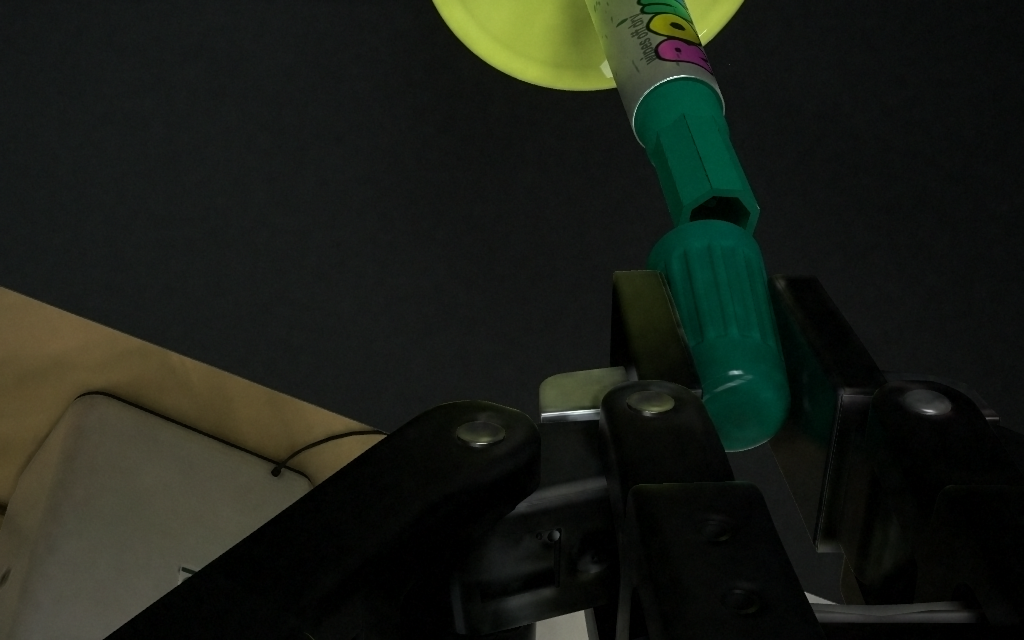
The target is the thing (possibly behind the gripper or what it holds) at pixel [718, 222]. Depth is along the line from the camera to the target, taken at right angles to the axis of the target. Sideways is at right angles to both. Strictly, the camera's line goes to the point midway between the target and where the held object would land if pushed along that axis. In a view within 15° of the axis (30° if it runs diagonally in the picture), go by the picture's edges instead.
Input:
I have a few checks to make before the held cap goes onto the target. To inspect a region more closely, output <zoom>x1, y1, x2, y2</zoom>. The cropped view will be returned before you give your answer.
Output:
<zoom>570, 70, 990, 490</zoom>
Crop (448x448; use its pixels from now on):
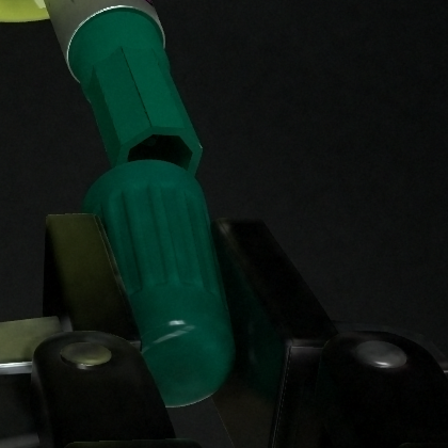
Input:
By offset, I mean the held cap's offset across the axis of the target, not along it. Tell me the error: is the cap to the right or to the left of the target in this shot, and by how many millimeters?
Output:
To the left, 4.5 millimeters
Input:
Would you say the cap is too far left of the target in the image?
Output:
Yes
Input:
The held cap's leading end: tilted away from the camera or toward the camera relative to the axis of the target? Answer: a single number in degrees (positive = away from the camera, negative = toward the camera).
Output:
+3.9
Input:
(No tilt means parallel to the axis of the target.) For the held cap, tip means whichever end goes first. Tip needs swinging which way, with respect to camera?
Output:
Toward the camera.
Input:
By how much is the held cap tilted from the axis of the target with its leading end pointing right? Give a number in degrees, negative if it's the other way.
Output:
+4.2
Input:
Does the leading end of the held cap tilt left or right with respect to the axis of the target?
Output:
Right
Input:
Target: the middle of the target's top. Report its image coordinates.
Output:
(158, 162)
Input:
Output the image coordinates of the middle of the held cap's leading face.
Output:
(141, 210)
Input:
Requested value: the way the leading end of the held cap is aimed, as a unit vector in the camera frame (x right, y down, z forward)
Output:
[0.00, -0.62, 0.78]
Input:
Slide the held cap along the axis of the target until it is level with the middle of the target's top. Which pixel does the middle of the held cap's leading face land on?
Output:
(127, 170)
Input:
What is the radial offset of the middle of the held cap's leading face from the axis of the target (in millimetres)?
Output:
4.5 mm
